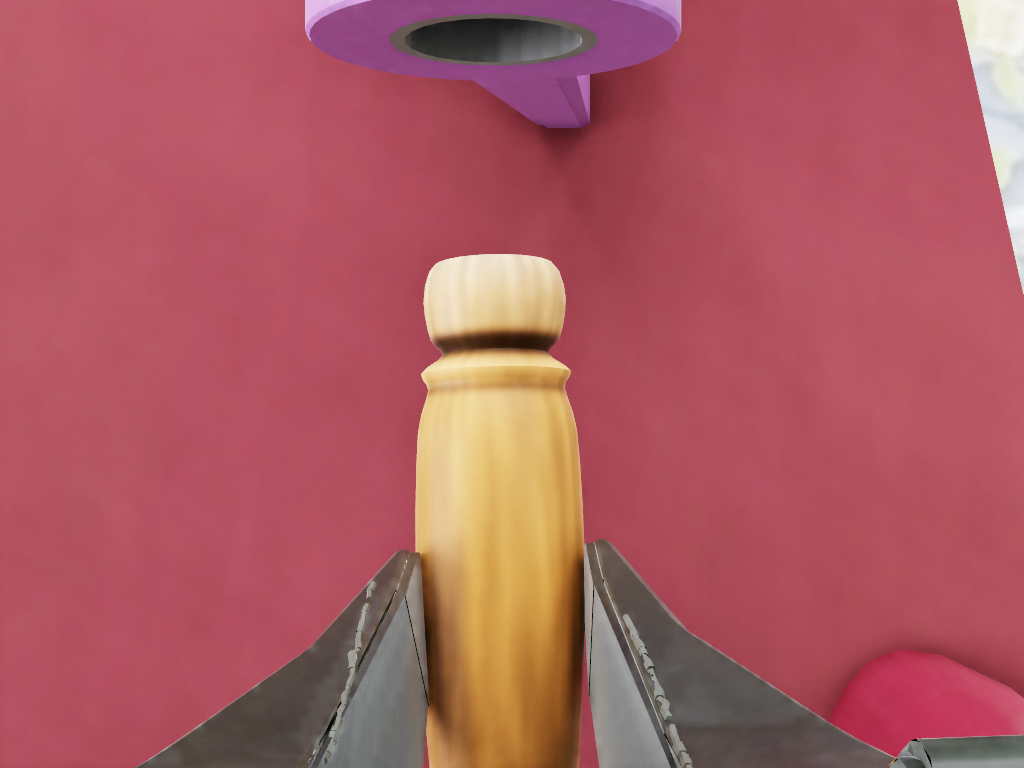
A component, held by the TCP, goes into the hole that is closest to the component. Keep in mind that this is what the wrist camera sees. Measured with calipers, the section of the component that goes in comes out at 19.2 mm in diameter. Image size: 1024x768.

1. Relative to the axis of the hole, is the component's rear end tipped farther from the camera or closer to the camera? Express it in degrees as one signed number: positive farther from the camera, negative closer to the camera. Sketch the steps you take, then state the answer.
If it were straight, the component would be seen about 87° from end-on
It's seen about 79° from end-on
Its rear end leans 87 - 79 = 8° closer to the camera, so its leading end points farther from the camera
Answer: -8
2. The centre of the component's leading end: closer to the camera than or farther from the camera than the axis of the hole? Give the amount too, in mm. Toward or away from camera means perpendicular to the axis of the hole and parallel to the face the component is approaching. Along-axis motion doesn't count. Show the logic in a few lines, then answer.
Leading end at (493,262), hole at (493,41)
Gap along the axis ≈ 29.9 mm
Pushed straight in, it lands at (493,30)
Its miss has a component of 11.8 px closer to the camera
Scale that way ≈ 1.91 px/mm
Offset = 11.8 / 1.91 = 6.2 mm
Answer: closer, 6.2 mm
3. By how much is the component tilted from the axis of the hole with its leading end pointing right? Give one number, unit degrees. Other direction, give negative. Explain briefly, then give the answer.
Leading end at (493,262)
50 mm back along its center line: (500,653)
If it were straight, that would be at (494,643)
The difference has a component of 5.7 px right
At about 7.75 px/mm, that's 5.7 / 7.75 = 0.7 mm
Its rear end leans asin(0.7 / 50) = 1° that way, so its leading end points left
Answer: -1
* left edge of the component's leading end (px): (428,263)
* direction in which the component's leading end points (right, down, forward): [-0.02, -1.00, 0.09]
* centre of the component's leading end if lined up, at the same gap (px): (494,265)
